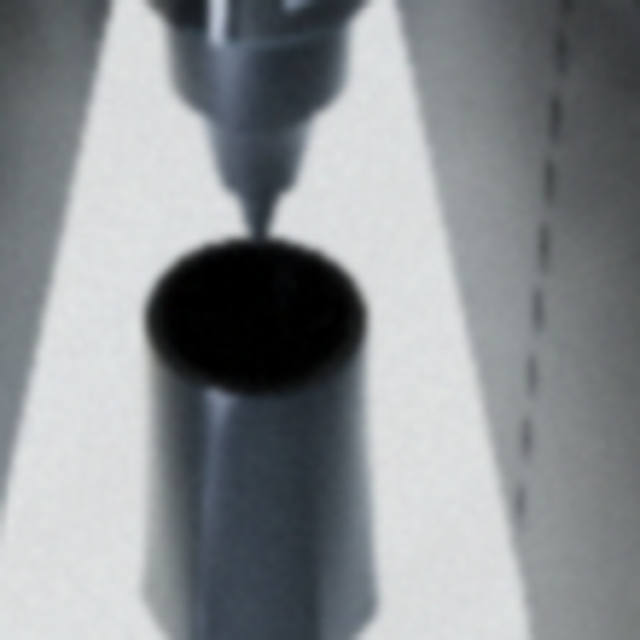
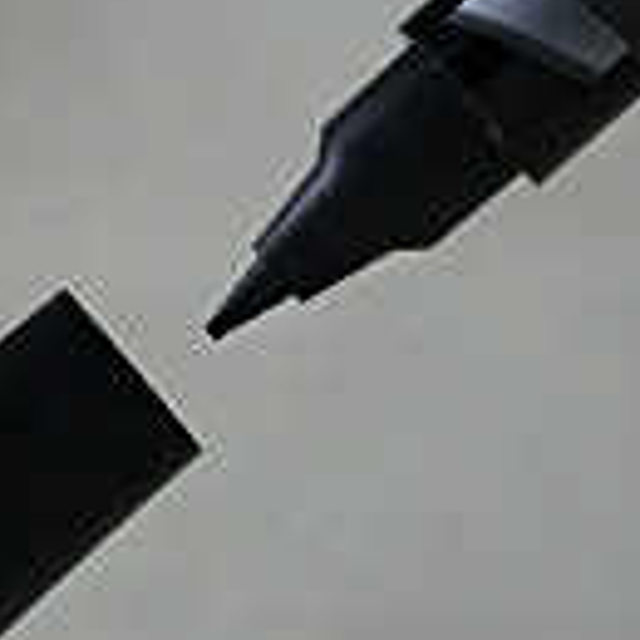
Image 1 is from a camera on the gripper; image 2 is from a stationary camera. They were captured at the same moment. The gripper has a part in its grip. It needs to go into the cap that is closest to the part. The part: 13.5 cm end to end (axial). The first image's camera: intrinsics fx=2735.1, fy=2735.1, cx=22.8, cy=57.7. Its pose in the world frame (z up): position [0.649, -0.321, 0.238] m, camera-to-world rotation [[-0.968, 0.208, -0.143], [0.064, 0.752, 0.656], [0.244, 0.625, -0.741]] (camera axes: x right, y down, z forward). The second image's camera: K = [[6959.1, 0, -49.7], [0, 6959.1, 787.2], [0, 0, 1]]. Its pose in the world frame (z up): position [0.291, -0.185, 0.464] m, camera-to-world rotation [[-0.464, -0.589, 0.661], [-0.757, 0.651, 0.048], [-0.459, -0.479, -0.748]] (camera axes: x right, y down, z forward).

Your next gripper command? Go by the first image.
It's lined up and straight, so slide it straight in.
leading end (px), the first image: (258, 238)
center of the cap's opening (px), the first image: (255, 314)
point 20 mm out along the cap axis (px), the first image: (252, 84)
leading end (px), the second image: (209, 334)
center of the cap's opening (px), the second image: (134, 369)
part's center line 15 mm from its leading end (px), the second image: (376, 187)
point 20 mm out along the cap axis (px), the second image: (360, 176)
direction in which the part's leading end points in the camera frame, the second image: [-0.75, 0.66, 0.06]
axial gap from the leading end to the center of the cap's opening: 5.4 mm
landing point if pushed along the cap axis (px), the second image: (148, 386)
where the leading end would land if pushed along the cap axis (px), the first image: (259, 296)
